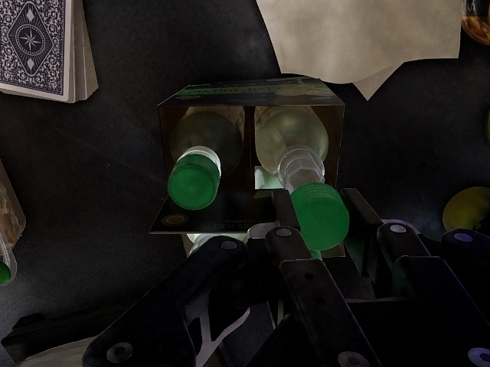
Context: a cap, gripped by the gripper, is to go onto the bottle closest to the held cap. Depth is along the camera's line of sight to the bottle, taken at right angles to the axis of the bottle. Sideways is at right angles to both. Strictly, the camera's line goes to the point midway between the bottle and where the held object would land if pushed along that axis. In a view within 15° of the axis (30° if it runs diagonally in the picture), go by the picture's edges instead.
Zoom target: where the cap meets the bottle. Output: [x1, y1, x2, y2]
[240, 120, 360, 240]
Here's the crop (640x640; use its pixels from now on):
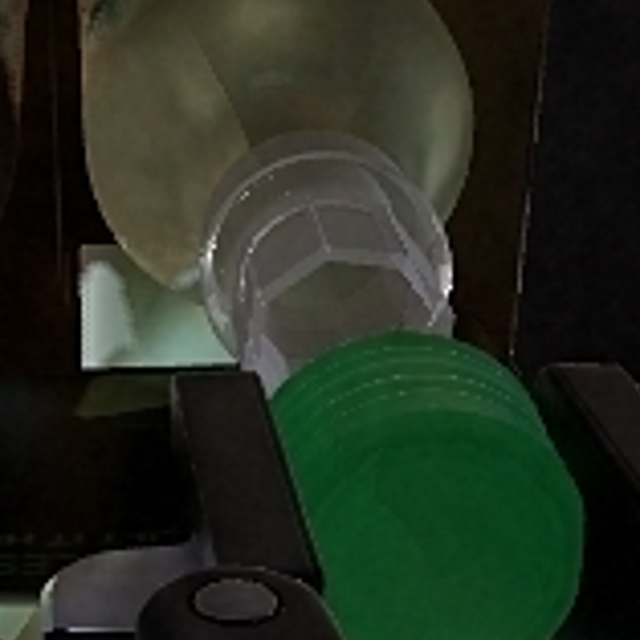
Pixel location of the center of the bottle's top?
(347, 344)
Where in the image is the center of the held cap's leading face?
(389, 462)
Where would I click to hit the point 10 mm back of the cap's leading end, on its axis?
(411, 517)
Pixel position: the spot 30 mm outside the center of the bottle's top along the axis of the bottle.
(397, 490)
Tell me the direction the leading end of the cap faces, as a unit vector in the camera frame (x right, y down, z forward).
[-0.01, -0.38, 0.92]
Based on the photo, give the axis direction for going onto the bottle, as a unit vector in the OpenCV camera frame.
[0.01, -0.39, 0.92]
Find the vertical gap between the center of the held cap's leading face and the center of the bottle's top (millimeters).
21
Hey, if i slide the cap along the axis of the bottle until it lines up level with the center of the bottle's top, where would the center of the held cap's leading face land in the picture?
(356, 363)
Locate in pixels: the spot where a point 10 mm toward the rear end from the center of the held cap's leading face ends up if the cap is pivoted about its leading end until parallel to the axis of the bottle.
(408, 517)
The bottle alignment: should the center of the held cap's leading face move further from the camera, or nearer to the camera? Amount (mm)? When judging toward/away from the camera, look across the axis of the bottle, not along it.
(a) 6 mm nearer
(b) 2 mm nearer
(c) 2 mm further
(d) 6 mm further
b
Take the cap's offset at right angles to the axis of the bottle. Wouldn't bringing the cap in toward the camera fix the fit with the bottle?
Yes
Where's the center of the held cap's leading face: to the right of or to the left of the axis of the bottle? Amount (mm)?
0 mm
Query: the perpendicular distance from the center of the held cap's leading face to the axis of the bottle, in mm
2
